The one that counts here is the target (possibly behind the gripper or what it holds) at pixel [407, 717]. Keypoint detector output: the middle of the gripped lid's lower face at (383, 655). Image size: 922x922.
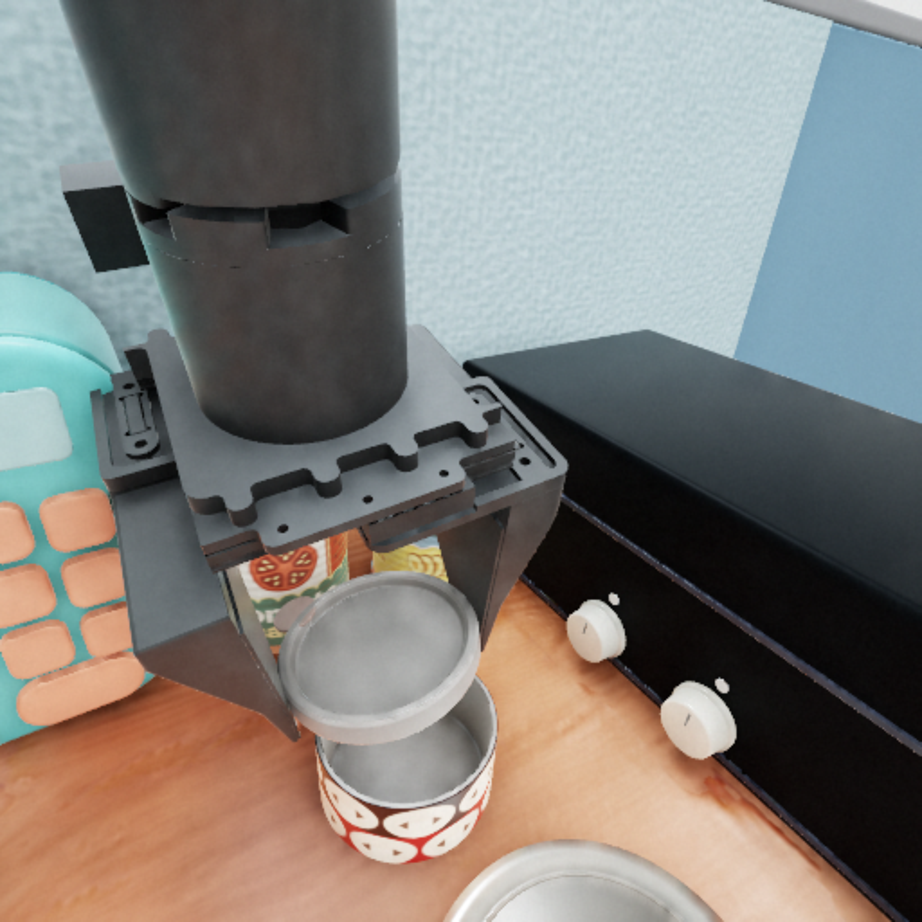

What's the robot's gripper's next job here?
Tilt the gripped lid's top 9° right, pivoting on its leading end. Move the gripped lid 8.4 mm right and 9.0 mm toward the camera. Then guide it straight on.
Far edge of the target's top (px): (406, 647)
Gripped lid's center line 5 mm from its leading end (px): (380, 645)
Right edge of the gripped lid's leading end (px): (480, 640)
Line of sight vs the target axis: 37°
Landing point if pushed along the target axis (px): (383, 696)
